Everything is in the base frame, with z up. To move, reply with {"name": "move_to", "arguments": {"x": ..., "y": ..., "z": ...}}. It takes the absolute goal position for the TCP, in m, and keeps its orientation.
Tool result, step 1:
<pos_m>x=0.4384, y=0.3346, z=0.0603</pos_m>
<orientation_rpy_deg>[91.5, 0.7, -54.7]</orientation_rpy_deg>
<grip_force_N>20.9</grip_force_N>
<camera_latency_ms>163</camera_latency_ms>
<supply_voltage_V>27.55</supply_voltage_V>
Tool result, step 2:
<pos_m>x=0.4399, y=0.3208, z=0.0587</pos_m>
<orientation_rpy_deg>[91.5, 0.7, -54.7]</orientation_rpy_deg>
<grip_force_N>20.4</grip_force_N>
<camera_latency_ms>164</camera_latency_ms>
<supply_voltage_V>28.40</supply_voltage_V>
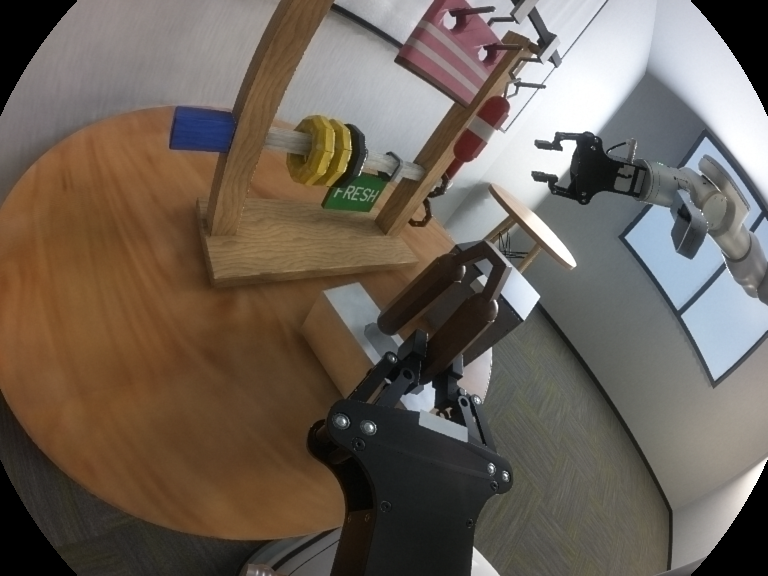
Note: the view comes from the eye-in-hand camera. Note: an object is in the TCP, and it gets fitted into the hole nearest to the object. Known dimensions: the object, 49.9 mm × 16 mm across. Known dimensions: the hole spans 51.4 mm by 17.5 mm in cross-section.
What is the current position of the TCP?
x=0.4399, y=0.3208, z=0.0587
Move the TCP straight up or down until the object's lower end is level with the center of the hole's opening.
{"name": "move_to", "arguments": {"x": 0.4399, "y": 0.3208, "z": 0.0550}}
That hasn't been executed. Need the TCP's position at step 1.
x=0.4384, y=0.3346, z=0.0603
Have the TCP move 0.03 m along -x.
{"name": "move_to", "arguments": {"x": 0.4099, "y": 0.3208, "z": 0.0587}}
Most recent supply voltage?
28.40 V
